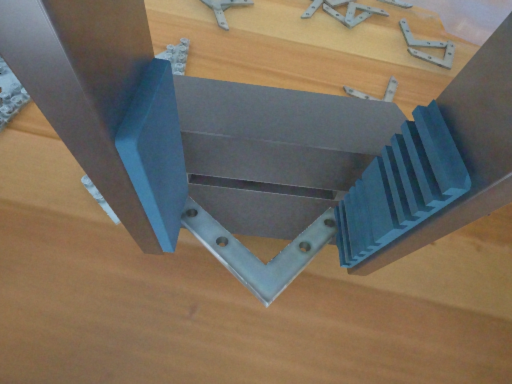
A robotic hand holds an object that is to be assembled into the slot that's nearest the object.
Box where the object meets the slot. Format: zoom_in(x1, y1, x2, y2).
zoom_in(100, 94, 390, 384)
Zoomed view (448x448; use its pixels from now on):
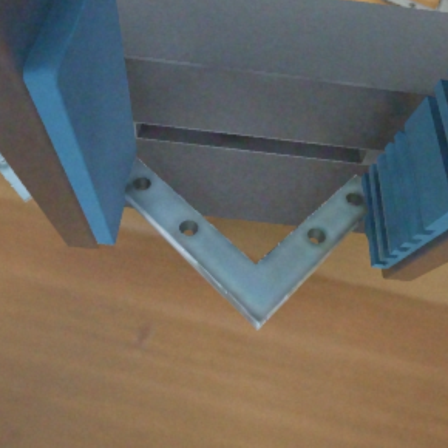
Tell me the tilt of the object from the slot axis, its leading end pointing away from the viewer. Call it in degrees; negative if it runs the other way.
-1
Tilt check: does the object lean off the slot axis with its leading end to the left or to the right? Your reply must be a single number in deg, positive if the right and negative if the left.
-5
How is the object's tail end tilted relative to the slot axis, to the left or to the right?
right
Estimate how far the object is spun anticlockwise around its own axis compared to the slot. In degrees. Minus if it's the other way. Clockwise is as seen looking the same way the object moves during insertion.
-2
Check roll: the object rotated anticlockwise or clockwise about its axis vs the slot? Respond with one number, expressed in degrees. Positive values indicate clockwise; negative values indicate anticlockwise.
2
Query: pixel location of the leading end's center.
(249, 168)
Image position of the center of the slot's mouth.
(251, 143)
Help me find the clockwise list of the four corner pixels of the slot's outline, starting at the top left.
(135, 122), (367, 150), (361, 163), (136, 137)
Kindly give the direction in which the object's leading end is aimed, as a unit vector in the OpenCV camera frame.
[-0.03, -0.68, 0.73]
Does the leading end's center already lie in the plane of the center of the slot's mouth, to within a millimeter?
no
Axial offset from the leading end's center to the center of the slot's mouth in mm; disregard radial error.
8 mm
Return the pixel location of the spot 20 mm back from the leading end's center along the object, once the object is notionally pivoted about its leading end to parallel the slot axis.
(244, 244)
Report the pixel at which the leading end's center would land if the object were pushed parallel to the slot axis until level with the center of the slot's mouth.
(250, 144)
